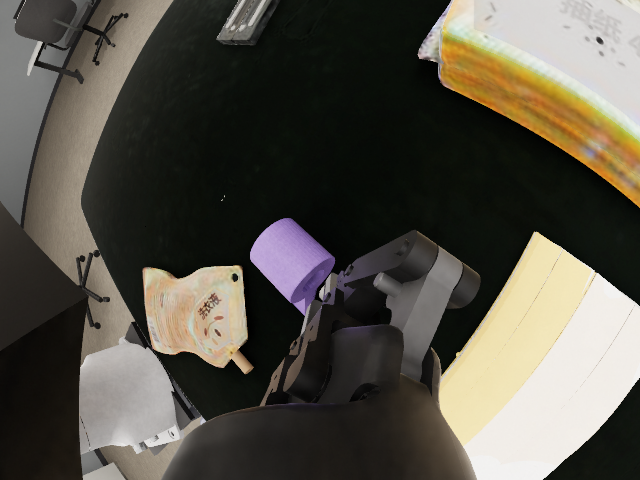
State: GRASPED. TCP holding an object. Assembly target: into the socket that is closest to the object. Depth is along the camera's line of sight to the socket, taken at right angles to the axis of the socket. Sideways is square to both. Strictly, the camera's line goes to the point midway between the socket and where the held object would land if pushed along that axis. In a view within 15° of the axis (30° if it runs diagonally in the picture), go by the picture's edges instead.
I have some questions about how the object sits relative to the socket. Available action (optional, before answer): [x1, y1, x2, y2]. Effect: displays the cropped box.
[280, 230, 380, 330]
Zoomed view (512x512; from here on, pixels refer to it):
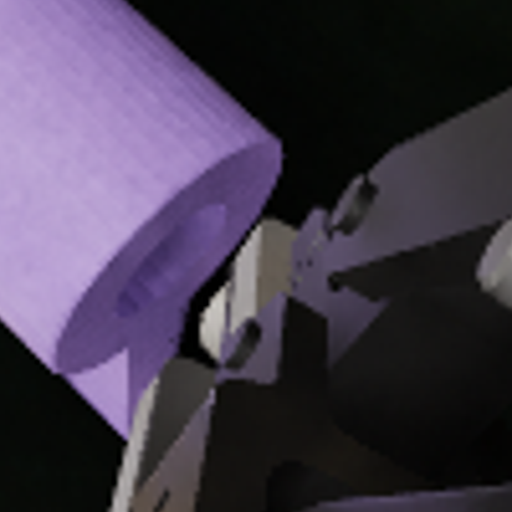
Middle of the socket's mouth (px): (171, 261)
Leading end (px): (245, 300)
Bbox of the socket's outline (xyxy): [114, 204, 226, 317]
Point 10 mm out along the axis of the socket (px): (225, 314)
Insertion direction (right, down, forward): [-0.70, -0.63, 0.34]
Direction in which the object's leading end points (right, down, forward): [-0.62, -0.56, 0.55]
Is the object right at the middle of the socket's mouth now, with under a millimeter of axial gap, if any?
No
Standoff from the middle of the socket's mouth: 11.8 mm
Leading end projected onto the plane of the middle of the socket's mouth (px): (178, 236)
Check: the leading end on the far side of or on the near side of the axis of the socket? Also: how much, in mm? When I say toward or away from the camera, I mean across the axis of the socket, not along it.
Unclear from this view: probably between 8.0 mm to the near side and 3.0 mm to the far side. A closer look or another angle would help.
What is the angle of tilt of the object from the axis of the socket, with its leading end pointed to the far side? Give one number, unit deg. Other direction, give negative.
14
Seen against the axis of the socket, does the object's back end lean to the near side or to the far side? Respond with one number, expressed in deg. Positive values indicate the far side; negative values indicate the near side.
-14
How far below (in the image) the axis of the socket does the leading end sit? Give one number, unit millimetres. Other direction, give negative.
-2.9
